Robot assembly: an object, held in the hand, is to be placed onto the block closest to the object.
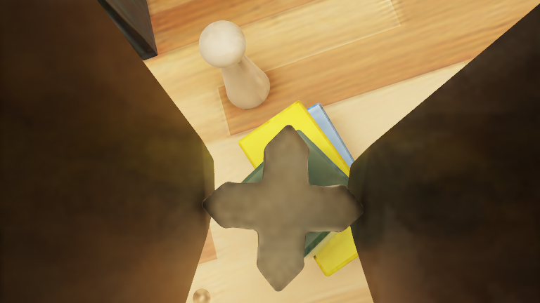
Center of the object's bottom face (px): (278, 203)
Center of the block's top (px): (295, 194)
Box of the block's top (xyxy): [226, 126, 368, 268]
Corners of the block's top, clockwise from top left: (226, 194), (297, 126), (368, 195), (293, 268)

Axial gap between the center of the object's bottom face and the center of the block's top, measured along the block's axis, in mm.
Can't tell exactly when looking along the axis: roughly 5 to 18 mm. A side view would help.
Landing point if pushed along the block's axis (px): (285, 208)

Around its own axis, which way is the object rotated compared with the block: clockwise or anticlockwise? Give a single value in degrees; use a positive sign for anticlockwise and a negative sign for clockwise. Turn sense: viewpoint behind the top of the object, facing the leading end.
-1

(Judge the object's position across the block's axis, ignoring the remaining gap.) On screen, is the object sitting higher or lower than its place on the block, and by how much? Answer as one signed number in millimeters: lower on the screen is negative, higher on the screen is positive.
-4.0 mm

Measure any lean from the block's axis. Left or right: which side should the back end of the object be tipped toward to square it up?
Left

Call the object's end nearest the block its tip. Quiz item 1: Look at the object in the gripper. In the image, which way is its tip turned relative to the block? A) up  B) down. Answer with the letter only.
A

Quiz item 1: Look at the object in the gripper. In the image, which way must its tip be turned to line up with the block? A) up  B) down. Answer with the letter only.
B
